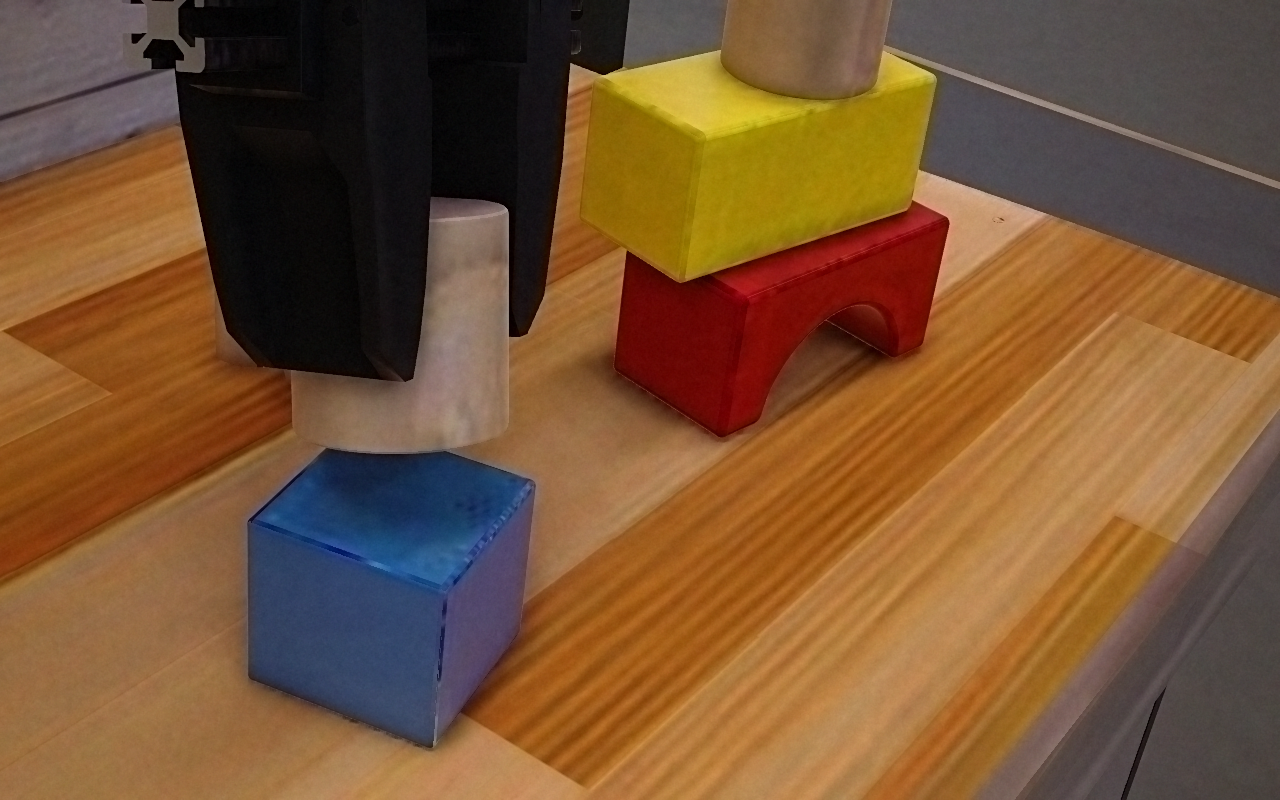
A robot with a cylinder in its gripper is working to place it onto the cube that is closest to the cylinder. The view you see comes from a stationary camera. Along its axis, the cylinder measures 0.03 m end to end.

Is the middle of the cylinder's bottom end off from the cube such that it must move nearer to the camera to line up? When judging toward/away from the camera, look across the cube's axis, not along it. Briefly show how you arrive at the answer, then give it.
Lower end at (401, 428), cube at (396, 498)
Gap along the axis ≈ 10.3 mm
Pushed straight on, it lands at (398, 490)
Its miss has a component of 8.5 px further from the camera
Scale that way ≈ 4.2 px/mm
Offset = 8.5 / 4.2 = 2.0 mm
So: yes
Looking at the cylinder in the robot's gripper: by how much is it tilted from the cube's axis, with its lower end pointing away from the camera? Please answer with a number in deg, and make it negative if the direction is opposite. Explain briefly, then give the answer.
If it were straight, the cylinder would be seen about 56° from end-on
It's seen about 76° from end-on
Its tail end leans 76 - 56 = 20° further from the camera, so its lower end points nearer to the camera
So: -20
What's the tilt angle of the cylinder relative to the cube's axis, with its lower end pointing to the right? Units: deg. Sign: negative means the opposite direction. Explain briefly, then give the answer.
Lower end at (401, 428)
10 mm back along its center line: (400, 357)
If it were straight, that would be at (404, 366)
The difference has a component of 4.0 px to the left
At about 7.52 px/mm, that's 4.0 / 7.52 = 0.5 mm
Its tail end leans asin(0.5 / 10) = 3° that way, so its lower end points to the right
So: 3
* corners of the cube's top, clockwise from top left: (242, 520), (353, 417), (540, 479), (445, 591)
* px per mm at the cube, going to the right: 7.3
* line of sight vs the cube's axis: 54 degrees
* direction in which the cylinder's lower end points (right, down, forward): [-0.02, 0.98, 0.22]
